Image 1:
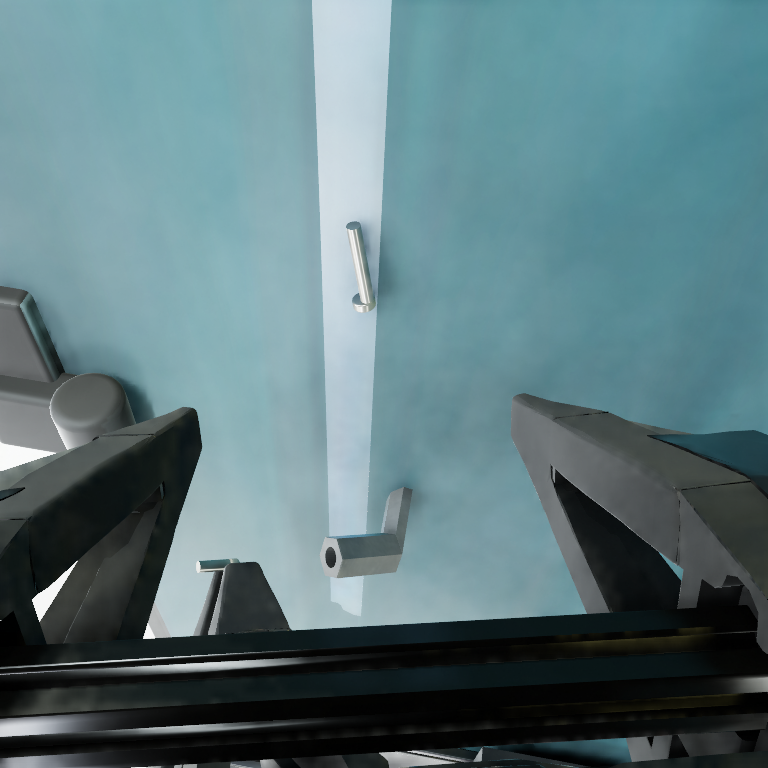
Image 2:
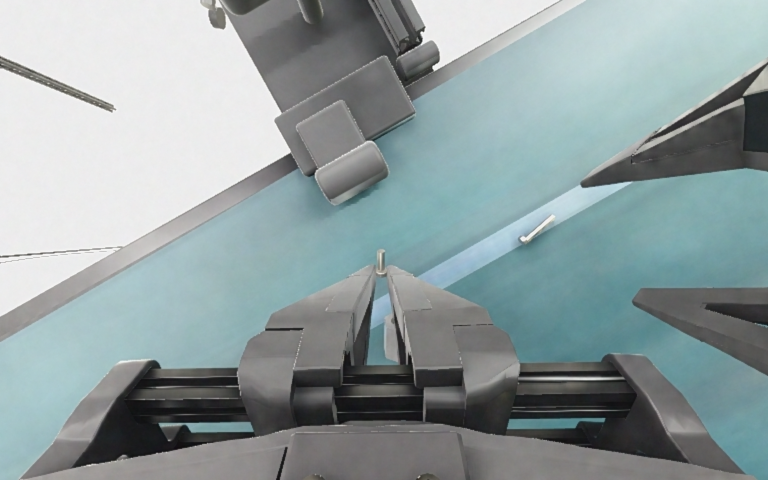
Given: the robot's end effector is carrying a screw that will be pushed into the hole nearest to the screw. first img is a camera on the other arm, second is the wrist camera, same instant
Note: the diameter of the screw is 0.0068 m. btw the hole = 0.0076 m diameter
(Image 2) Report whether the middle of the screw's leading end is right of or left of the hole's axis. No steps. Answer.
left

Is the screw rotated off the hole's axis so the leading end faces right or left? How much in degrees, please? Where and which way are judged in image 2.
right, 1 degree

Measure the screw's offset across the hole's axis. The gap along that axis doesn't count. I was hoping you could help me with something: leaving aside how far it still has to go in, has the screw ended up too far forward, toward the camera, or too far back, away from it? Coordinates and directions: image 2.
back

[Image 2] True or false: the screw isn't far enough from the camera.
False

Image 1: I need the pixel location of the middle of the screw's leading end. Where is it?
(237, 568)

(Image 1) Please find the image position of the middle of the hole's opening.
(330, 557)

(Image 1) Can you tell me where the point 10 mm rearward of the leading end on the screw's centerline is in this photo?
(210, 570)

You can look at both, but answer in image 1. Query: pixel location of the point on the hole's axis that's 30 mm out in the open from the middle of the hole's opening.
(255, 563)

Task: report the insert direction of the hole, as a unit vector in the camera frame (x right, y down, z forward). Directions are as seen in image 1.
[0.82, 0.06, 0.58]

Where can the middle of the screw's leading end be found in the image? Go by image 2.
(381, 274)

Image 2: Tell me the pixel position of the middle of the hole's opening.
(397, 320)

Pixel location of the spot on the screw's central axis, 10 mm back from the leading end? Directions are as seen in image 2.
(381, 259)

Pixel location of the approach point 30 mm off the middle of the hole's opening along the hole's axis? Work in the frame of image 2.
(398, 280)

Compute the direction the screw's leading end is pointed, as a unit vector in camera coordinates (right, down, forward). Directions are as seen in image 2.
[0.01, 0.88, 0.48]

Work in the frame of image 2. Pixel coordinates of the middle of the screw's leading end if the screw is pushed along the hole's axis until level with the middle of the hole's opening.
(381, 318)

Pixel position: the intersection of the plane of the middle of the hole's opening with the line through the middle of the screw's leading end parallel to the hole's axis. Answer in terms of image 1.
(317, 560)
